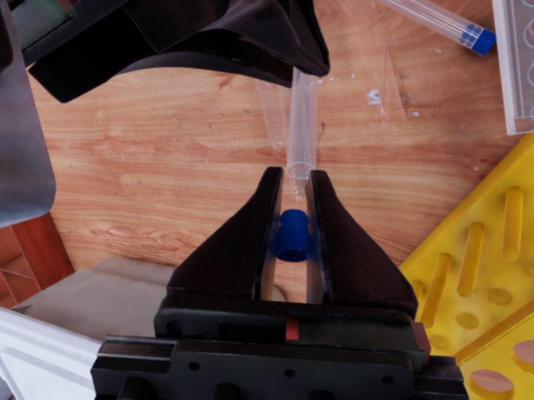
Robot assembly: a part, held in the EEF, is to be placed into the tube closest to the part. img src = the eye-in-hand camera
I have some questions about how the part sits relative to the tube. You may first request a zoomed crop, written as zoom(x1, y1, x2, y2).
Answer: zoom(220, 140, 360, 280)
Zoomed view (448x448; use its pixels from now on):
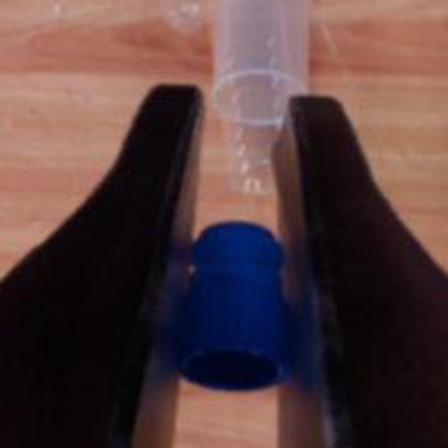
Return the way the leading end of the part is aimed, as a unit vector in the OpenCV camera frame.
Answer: [0.07, -0.87, 0.49]
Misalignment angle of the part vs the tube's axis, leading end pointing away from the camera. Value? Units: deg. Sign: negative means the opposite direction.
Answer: 1
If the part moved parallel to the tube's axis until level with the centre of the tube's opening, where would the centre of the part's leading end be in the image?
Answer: (244, 97)
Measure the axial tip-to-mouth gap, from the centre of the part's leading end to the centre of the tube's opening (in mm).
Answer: 20 mm
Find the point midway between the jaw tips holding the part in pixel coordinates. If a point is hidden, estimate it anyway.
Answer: (240, 193)
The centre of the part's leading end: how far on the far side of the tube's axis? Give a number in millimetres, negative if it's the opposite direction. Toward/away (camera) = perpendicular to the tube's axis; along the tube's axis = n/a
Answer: 0
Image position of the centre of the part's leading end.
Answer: (237, 239)
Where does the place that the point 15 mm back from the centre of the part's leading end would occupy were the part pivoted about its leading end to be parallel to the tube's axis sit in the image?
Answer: (231, 357)
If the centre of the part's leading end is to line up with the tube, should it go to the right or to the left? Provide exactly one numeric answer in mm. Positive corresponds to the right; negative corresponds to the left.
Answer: 2
